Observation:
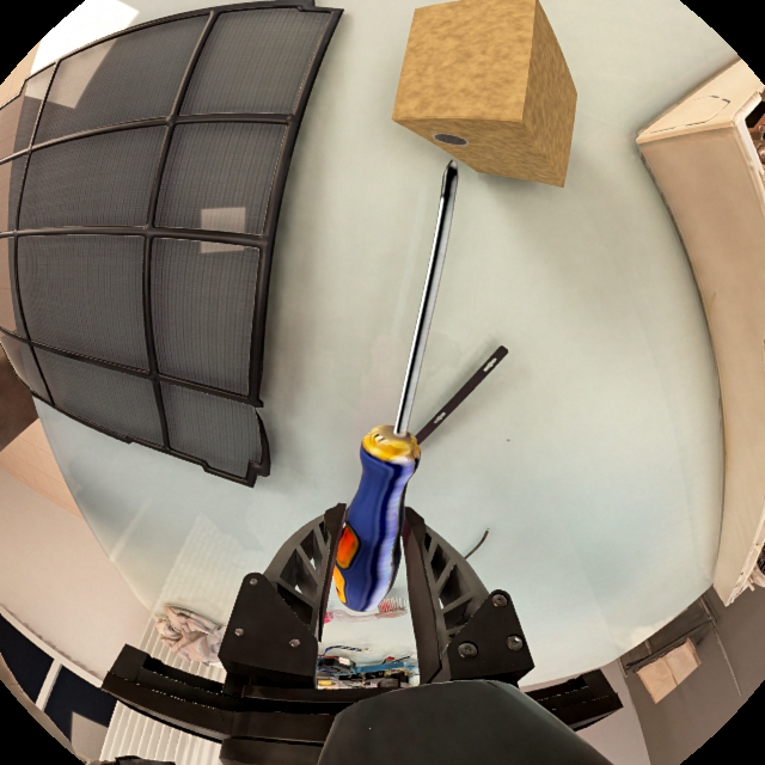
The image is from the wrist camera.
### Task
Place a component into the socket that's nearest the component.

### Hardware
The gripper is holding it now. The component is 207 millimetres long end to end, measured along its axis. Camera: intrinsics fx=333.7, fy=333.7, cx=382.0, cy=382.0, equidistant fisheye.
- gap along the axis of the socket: 7 mm
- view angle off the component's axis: 70 degrees
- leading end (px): [453, 160]
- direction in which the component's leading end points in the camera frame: [0.17, -0.93, -0.33]

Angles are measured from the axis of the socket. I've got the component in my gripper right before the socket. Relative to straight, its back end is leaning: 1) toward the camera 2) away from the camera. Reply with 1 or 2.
1

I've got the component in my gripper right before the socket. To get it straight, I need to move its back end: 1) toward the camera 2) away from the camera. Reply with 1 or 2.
2
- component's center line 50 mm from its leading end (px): [425, 306]
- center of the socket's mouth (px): [450, 139]

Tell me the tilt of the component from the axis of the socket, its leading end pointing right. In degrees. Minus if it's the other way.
0

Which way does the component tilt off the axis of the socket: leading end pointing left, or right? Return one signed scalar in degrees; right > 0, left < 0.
0
